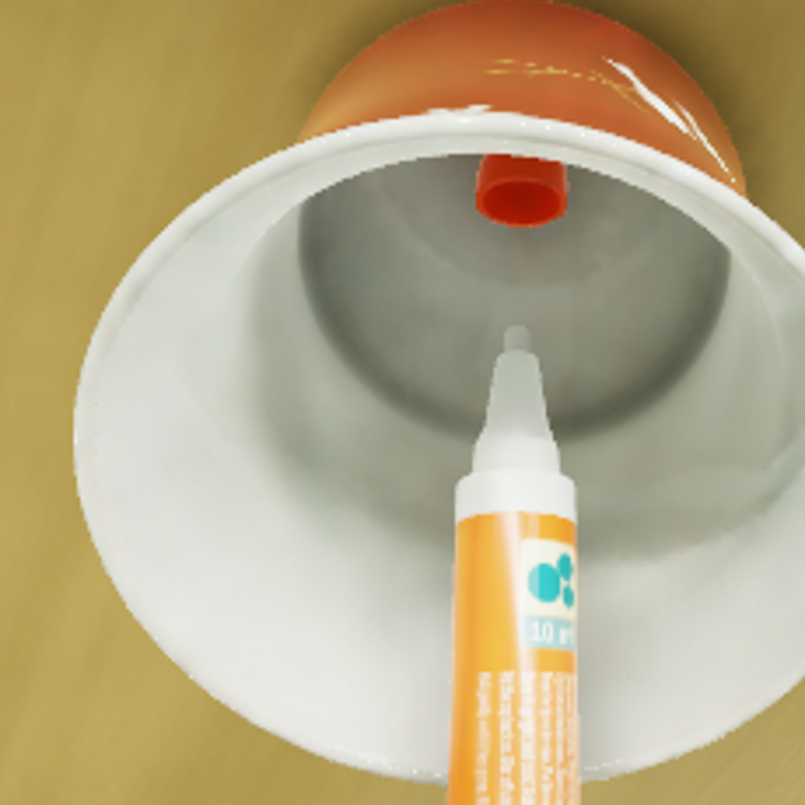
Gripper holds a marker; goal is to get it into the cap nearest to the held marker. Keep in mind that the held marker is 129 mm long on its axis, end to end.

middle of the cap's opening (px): (521, 202)
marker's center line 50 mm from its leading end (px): (514, 674)
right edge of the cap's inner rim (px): (561, 203)
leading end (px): (517, 328)
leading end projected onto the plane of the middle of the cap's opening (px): (519, 194)

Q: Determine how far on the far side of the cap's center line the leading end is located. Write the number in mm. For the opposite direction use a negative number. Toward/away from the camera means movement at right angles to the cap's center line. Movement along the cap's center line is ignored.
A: -2.4
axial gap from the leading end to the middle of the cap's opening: 23.5 mm
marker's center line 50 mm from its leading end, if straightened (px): (510, 675)

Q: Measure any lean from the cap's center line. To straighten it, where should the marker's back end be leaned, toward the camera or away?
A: It should be leaned away from the camera.

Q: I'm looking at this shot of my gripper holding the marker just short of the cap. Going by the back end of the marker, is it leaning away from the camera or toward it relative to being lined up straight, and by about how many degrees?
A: Toward the camera, 2°
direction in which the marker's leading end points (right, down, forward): [-0.01, -0.92, 0.40]
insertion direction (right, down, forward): [0.00, -0.93, 0.37]
